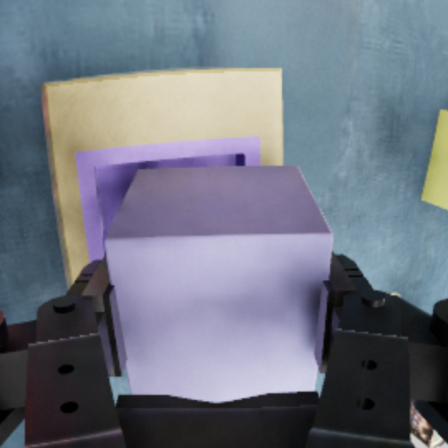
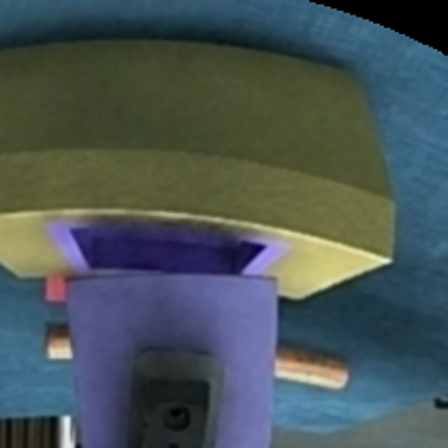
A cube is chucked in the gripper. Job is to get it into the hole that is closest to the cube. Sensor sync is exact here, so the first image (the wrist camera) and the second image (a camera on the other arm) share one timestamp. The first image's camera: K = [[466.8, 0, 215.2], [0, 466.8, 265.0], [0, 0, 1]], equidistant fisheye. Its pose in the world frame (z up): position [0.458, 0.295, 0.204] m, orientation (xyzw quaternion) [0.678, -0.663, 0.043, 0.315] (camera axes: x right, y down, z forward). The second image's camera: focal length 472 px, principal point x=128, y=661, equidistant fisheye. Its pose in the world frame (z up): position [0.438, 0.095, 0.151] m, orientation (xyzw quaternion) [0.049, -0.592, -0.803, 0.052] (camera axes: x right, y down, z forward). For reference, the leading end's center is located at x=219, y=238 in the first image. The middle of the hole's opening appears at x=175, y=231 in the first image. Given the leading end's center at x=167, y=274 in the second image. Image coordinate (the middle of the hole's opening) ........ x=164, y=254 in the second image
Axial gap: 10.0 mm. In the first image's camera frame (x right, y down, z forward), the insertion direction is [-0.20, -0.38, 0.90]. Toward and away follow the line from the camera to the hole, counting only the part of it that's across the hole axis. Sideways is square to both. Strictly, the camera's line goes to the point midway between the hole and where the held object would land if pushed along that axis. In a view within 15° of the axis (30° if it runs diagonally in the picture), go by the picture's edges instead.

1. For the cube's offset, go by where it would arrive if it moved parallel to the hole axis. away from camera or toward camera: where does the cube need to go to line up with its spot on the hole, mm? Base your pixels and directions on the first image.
toward camera, 6 mm

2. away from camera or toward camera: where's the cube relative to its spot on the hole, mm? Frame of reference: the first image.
away from camera, 6 mm

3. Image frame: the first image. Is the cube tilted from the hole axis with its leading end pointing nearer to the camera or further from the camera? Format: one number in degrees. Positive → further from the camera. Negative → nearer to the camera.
-1

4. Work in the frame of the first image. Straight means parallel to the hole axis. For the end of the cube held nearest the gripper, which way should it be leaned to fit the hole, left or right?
right

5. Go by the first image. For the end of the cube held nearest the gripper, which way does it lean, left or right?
left
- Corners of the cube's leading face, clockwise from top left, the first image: x=137, y=168, x=298, y=164, x=290, y=299, x=152, y=302
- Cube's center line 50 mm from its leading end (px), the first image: x=220, y=330
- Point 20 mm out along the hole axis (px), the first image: x=183, y=251
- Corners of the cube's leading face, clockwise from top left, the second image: x=63, y=279, x=240, y=277, x=279, y=277, x=86, y=280
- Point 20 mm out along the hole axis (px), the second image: x=160, y=312
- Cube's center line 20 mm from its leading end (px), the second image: x=169, y=339
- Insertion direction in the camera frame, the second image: [0.06, -0.83, -0.56]
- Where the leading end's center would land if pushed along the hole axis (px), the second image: x=169, y=243
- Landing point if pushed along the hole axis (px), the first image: x=213, y=228

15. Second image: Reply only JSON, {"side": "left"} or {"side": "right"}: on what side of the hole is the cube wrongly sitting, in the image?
{"side": "right"}

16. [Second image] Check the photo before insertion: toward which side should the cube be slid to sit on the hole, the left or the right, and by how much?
The left, 1 mm
